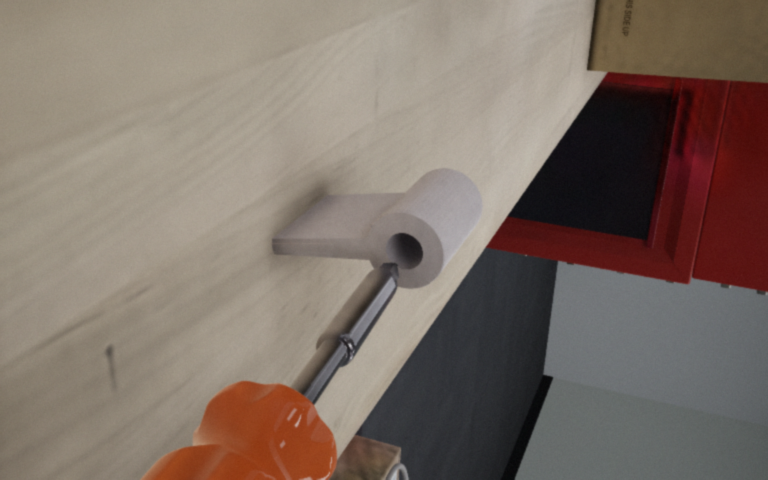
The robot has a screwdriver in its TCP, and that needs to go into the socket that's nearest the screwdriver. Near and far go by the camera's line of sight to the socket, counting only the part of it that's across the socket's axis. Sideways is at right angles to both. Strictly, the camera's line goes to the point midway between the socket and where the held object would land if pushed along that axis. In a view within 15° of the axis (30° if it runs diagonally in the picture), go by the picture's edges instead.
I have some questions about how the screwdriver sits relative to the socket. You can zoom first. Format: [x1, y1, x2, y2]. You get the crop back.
[340, 210, 450, 320]
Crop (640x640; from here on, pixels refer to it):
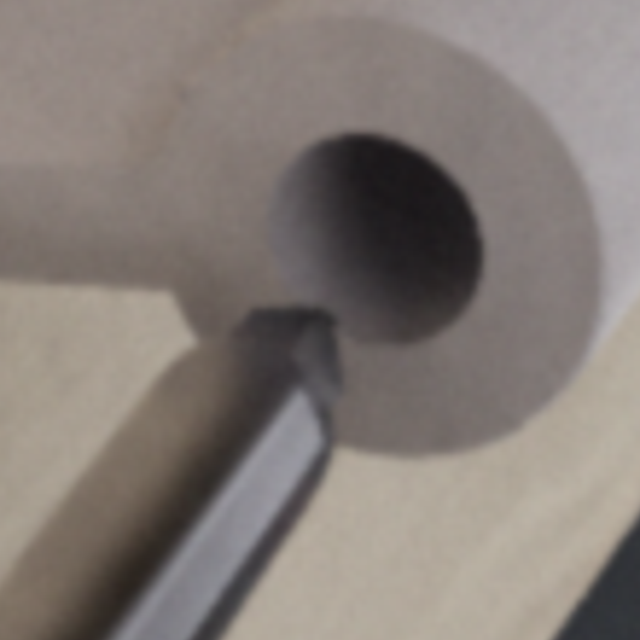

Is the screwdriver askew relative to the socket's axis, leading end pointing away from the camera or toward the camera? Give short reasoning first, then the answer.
Leading end at [313, 326]
30 mm back along its center line: [162, 537]
If it were straight, that would be at [98, 570]
The difference has a component of 63.2 px toward the camera
At about 16.91 px/mm, that's 63.2 / 16.91 = 3.7 mm
Its rear end leans asin(3.7 / 30) = 7° that way, so its leading end points away from the camera
Answer: Away

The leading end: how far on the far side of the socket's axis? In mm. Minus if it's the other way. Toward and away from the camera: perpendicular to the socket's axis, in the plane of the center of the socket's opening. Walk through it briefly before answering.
Leading end at [313, 326], socket at [374, 240]
Gap along the axis ≈ 4.0 mm
Pushed straight in, it lands at [338, 297]
Its miss has a component of 65.9 px away from the camera
Scale that way ≈ 15.81 px/mm
Offset = 65.9 / 15.81 = 4.2 mm
Answer: 4.2

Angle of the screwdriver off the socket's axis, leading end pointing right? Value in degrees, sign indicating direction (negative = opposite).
-2
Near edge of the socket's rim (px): [440, 165]
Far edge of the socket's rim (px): [309, 314]
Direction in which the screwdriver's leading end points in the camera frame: [0.25, -0.31, 0.92]
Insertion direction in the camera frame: [0.36, -0.37, 0.86]
